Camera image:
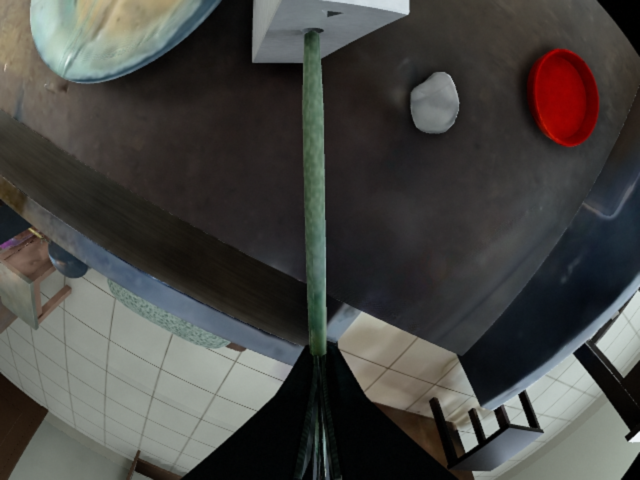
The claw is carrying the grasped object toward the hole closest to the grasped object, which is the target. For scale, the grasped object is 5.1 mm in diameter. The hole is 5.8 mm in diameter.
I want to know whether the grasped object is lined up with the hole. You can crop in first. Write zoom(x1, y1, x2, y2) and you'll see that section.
zoom(240, 0, 360, 120)
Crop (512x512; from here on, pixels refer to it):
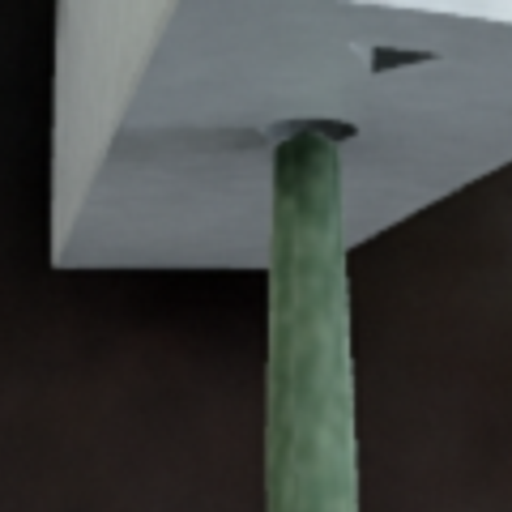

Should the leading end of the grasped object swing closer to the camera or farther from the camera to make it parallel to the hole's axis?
Closer

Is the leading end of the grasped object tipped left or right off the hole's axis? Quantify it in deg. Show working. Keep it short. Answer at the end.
Leading end at [306, 136]
20 mm back along its center line: [310, 440]
If it were straight, that would be at [304, 446]
The difference has a component of 6.7 px right
At about 16.76 px/mm, that's 6.7 / 16.76 = 0.4 mm
Its rear end leans asin(0.4 / 20) = 1° that way, so its leading end points left
Answer: 1° left
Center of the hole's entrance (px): [310, 130]
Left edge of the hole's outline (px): [260, 131]
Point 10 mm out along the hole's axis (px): [309, 283]
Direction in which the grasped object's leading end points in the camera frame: [-0.02, -0.97, -0.25]
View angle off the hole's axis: 74°

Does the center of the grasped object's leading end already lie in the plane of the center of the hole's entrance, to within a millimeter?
Yes
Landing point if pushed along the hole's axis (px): [306, 132]
